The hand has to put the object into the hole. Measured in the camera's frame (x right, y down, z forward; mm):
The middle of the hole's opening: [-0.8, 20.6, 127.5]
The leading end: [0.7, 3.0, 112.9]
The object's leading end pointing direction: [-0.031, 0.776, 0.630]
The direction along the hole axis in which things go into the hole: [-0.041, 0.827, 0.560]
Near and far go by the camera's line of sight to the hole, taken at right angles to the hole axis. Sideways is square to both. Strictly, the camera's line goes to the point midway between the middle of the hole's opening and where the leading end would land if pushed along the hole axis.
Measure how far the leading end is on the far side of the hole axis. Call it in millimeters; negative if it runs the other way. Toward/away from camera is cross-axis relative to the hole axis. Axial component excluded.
-2.2
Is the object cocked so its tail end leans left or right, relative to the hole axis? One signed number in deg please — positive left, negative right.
0
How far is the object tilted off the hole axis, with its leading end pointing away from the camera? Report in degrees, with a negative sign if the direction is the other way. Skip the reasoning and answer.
5
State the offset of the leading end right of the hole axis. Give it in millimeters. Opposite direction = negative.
0.7
